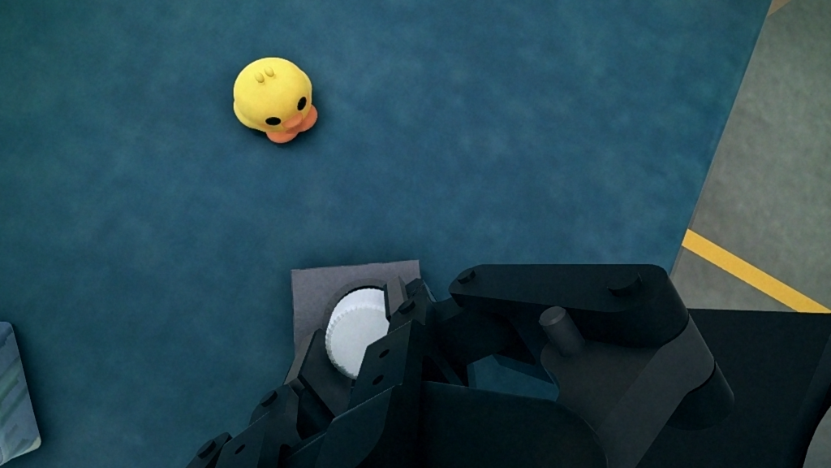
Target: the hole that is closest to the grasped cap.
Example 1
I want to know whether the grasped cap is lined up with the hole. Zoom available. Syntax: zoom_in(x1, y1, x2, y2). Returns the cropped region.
zoom_in(290, 260, 430, 400)
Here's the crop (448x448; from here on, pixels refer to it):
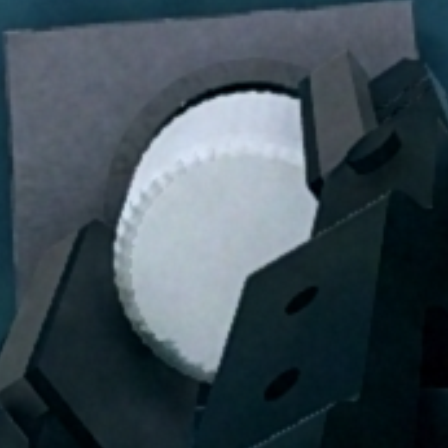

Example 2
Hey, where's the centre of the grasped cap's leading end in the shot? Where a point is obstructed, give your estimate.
(253, 211)

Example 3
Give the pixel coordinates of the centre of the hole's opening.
(252, 205)

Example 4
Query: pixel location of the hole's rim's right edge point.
(375, 204)

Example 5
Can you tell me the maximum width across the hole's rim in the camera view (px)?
255 px

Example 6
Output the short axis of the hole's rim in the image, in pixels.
246 px

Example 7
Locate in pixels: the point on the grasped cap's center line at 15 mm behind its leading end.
(248, 260)

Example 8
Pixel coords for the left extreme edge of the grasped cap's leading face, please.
(128, 210)

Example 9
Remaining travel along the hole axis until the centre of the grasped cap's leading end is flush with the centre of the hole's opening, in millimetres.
Unclear from nearly end-on: about 0 to 18 mm. A side view would settle it.

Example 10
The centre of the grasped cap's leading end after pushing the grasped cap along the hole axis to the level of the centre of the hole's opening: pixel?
(253, 208)

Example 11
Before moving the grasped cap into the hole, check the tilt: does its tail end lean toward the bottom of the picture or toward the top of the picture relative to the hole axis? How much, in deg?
down, 17°

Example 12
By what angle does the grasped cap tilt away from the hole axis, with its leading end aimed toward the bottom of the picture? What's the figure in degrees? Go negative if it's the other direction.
-17

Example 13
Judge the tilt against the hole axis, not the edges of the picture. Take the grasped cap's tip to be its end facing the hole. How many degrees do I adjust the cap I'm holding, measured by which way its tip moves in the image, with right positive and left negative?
-2°

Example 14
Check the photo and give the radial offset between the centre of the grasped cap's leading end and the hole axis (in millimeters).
0.4 mm
